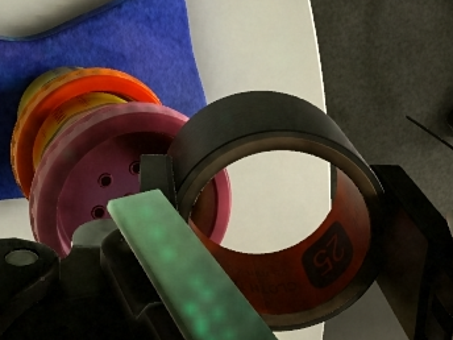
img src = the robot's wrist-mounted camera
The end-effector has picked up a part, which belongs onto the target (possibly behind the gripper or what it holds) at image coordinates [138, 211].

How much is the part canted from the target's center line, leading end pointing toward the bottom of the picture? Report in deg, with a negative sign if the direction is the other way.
-6
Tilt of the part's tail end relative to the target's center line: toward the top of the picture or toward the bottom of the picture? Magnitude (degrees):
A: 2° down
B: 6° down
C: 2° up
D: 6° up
B
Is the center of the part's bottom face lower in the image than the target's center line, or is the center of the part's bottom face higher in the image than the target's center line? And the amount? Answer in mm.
9 mm higher
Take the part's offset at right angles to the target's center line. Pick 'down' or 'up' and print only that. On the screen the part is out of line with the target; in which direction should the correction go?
down
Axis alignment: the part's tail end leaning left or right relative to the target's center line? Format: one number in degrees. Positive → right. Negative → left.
-15
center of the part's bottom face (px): [258, 182]
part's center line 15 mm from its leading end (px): [269, 211]
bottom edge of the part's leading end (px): [254, 269]
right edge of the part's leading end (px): [356, 184]
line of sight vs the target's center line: 26°
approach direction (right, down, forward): [-0.26, -0.18, 0.95]
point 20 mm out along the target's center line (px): [162, 243]
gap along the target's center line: 10 mm
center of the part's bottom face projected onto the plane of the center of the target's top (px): [241, 169]
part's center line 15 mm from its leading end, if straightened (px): [287, 203]
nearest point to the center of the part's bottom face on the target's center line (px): [149, 227]
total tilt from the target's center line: 16°
